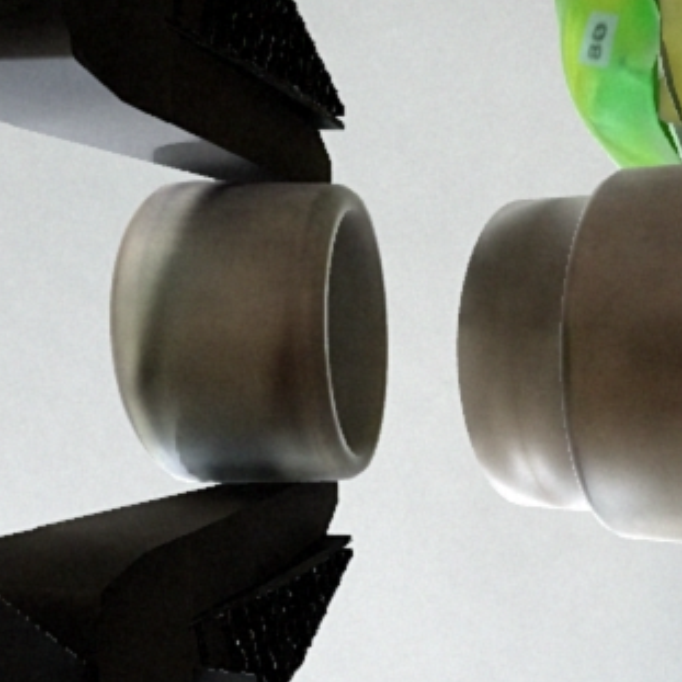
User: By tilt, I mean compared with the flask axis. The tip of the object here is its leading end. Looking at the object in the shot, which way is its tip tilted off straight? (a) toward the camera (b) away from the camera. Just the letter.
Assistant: b
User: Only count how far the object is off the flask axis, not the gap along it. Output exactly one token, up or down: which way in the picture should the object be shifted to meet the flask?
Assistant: down
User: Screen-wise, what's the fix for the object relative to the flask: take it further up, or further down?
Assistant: Take it further down on the screen.
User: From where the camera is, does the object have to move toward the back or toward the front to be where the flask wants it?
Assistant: front
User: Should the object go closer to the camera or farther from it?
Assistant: Closer
